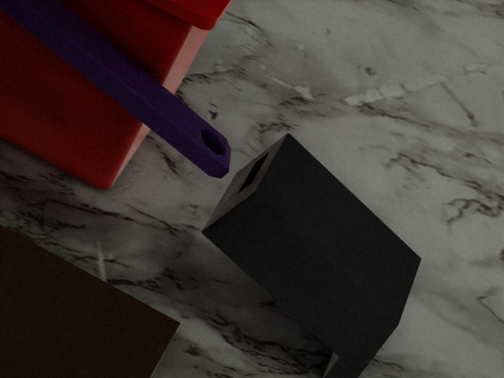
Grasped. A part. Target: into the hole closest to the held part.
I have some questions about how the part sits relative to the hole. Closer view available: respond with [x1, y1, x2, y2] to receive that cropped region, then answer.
[90, 70, 330, 310]
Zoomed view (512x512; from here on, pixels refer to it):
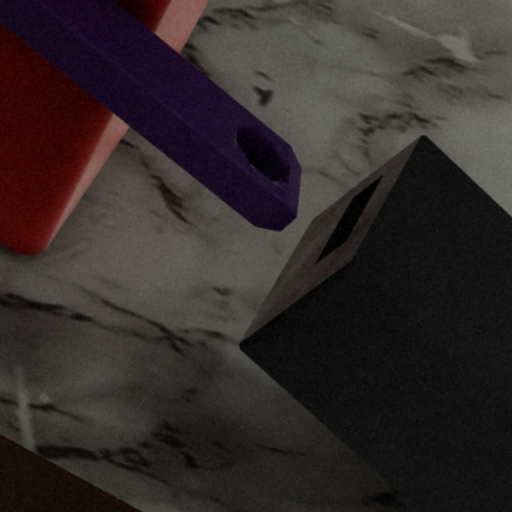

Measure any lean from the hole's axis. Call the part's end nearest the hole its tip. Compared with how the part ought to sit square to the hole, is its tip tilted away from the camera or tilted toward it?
Away from the camera

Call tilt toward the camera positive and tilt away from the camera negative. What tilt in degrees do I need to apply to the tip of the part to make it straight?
+9°

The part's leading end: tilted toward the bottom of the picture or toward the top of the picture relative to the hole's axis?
up

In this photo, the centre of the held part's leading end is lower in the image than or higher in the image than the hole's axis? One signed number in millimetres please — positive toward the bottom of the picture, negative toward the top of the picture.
3.6

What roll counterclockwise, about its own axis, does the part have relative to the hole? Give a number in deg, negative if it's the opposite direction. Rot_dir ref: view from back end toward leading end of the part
15

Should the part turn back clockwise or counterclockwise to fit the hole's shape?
clockwise

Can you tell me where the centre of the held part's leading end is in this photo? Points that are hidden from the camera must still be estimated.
[291, 200]

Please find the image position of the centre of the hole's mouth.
[349, 219]

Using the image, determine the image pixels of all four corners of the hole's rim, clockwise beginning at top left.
[352, 198], [384, 173], [346, 241], [313, 265]

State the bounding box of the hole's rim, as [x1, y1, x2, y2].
[313, 173, 384, 265]

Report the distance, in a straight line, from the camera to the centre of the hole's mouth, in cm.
33.8 cm

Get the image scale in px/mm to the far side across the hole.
1.4

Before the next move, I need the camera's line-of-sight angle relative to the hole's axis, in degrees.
78

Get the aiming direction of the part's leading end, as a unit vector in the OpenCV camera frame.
[0.72, 0.59, 0.36]

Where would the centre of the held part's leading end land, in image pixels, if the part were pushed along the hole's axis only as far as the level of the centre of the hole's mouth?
[332, 238]

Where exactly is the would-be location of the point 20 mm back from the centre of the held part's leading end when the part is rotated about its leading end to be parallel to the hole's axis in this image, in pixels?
[186, 103]

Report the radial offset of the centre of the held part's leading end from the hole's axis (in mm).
3.6
